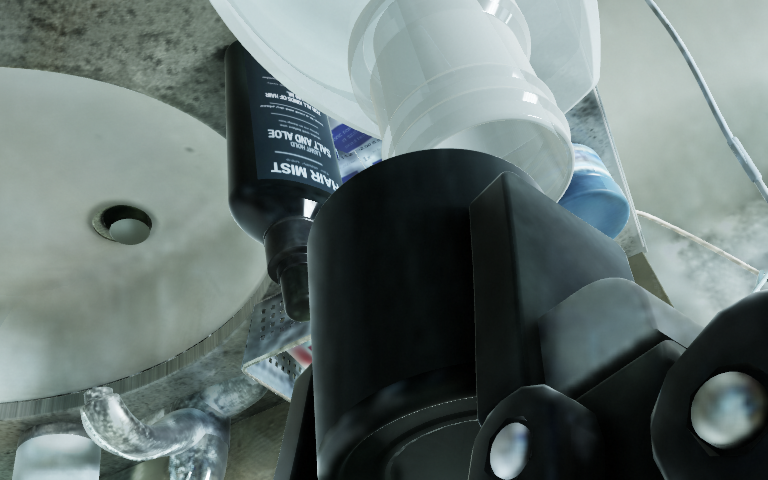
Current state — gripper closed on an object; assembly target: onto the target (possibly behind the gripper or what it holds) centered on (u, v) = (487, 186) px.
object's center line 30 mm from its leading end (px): (460, 400)
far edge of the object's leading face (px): (458, 316)
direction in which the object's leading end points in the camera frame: [-0.10, -0.71, 0.70]
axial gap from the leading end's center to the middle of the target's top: 15.6 mm
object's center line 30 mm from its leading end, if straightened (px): (478, 404)
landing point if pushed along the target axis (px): (410, 180)
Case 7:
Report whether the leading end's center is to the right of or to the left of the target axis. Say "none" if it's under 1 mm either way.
left
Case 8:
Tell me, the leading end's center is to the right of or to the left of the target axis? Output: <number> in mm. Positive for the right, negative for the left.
-13.1
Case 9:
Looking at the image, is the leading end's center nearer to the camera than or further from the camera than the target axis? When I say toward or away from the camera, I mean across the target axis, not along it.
nearer
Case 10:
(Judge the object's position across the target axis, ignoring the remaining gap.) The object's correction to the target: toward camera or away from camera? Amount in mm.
Away from camera, 8.6 mm.
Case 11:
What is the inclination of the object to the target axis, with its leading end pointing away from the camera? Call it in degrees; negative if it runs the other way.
5
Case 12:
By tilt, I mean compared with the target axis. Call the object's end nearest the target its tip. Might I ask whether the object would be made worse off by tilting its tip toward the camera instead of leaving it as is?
No
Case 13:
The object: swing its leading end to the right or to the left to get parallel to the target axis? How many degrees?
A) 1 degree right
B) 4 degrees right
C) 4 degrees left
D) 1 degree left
C
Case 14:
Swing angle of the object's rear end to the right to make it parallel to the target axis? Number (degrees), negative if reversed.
4
